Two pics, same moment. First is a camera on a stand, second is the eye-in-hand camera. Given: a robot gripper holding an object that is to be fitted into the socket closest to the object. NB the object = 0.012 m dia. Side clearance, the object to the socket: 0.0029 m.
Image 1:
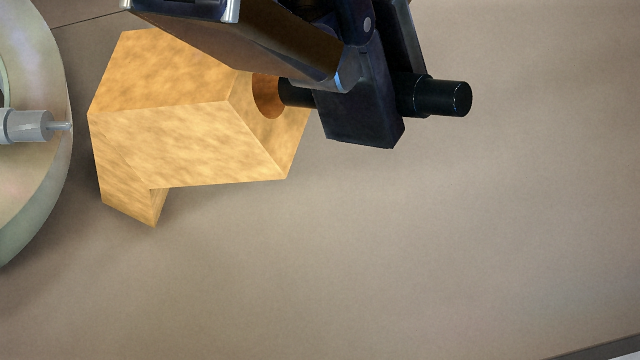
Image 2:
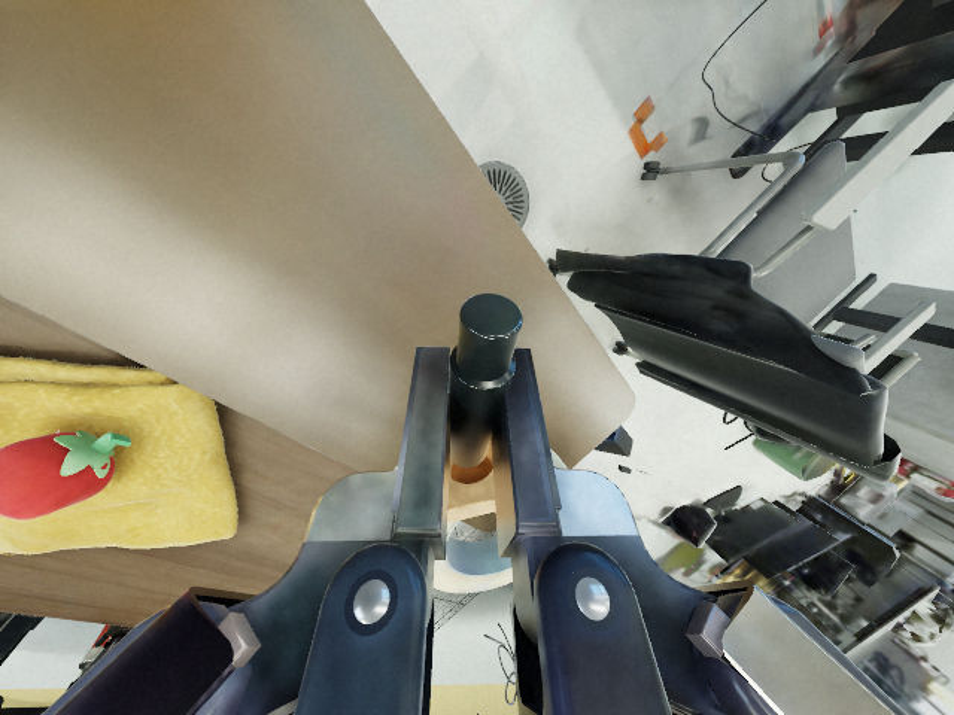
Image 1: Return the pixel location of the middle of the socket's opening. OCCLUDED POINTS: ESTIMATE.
x=269, y=87
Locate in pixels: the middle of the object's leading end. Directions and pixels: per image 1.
x=289, y=85
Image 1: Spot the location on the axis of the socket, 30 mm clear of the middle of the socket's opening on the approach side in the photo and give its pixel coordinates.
x=361, y=78
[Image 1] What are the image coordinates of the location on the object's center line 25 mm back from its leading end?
x=364, y=91
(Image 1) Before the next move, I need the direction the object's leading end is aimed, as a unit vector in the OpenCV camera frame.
[-0.82, -0.09, 0.56]
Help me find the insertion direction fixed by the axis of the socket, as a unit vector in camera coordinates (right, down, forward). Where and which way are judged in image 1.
[-0.84, 0.06, 0.54]
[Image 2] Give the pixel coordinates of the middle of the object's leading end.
x=466, y=448
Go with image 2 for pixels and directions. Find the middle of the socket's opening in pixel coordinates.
x=468, y=453
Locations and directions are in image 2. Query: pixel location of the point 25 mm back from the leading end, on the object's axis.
x=474, y=409
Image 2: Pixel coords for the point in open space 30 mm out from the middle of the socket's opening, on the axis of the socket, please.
x=461, y=421
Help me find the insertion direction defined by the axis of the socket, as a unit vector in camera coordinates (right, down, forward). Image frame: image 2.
[0.03, 0.52, 0.85]
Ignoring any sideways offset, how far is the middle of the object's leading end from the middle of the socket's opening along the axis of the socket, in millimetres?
6.5 mm
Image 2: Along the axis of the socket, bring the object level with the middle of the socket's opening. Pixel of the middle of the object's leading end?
x=468, y=453
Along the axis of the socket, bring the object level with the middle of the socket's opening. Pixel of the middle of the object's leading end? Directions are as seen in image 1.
x=269, y=87
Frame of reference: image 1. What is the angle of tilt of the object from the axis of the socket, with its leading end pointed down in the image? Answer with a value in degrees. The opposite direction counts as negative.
-8
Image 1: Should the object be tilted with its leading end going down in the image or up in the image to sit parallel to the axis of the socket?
down
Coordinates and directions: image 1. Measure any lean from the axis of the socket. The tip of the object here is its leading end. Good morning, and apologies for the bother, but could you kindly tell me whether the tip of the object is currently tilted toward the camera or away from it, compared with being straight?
Away
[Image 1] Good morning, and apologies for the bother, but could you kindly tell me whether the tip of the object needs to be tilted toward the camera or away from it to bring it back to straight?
Toward
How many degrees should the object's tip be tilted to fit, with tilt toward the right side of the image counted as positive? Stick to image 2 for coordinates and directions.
7°
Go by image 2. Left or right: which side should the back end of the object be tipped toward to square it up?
Left
